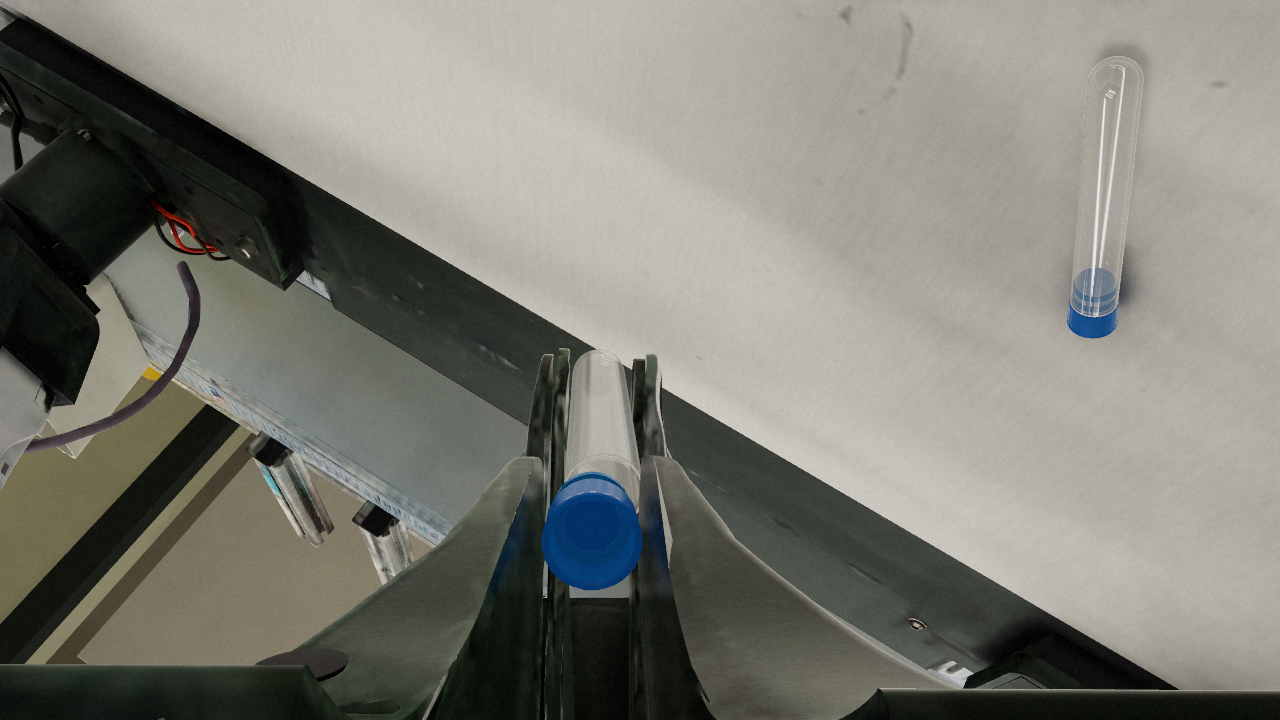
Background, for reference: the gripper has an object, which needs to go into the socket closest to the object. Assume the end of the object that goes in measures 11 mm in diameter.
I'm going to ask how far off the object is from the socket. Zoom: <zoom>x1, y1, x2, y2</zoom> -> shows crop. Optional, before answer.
<zoom>500, 420, 670, 590</zoom>
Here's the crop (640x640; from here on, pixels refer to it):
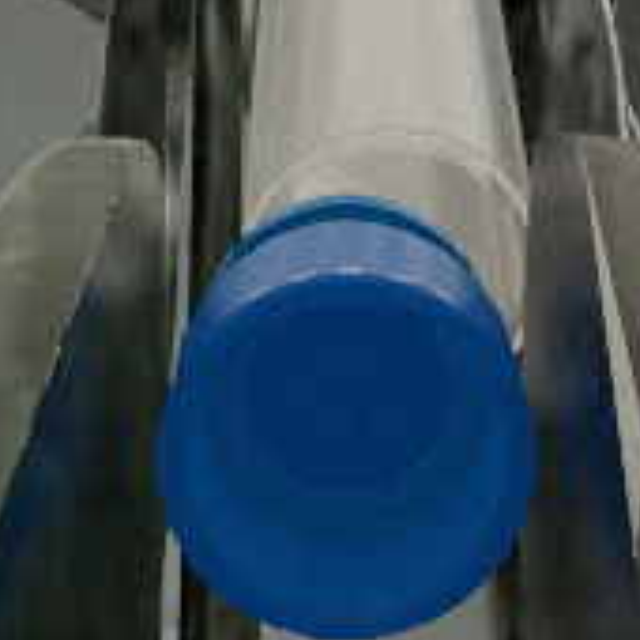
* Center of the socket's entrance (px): (391, 273)
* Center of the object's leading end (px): (346, 324)
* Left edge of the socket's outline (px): (246, 278)
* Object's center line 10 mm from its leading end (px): (346, 401)
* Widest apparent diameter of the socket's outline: 287 px
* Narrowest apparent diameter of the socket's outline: 269 px
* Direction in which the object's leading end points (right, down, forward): [-0.05, -0.13, 0.99]
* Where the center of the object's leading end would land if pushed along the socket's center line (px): (345, 281)
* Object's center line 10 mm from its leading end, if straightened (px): (347, 428)
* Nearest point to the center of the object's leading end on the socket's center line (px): (393, 316)
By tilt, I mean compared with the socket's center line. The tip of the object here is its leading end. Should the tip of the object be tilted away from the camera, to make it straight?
No
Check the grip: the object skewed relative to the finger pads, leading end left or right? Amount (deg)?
1° left
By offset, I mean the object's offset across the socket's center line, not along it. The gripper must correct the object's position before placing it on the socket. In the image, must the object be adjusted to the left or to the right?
To the right
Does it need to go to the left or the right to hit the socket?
right
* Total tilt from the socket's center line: 6°
